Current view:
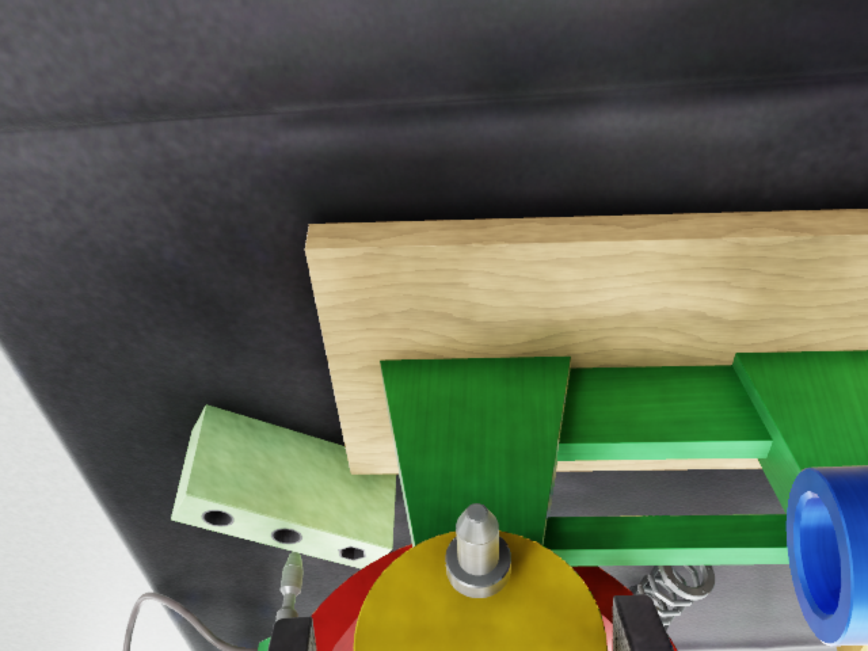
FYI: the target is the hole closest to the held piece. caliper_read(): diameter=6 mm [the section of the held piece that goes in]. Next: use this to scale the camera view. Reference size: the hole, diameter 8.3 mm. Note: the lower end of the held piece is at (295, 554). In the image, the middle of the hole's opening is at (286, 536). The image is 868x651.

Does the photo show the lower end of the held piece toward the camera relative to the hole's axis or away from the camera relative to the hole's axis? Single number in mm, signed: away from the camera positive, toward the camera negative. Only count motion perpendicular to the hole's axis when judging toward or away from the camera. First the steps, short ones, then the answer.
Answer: Leading end at (295, 554), hole at (286, 536)
Gap along the axis ≈ 6.0 mm
Pushed straight in, it lands at (297, 536)
Its miss has a component of 1.2 px toward the camera
Scale that way ≈ 1.67 px/mm
Offset = 1.2 / 1.67 = 0.7 mm
Answer: -0.7
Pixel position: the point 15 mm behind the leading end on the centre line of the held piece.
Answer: (289, 601)
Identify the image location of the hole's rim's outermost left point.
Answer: (272, 534)
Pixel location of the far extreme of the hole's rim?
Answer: (285, 543)
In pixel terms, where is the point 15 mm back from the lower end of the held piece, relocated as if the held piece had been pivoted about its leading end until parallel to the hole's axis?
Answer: (289, 601)
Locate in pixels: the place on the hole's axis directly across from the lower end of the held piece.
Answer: (284, 554)
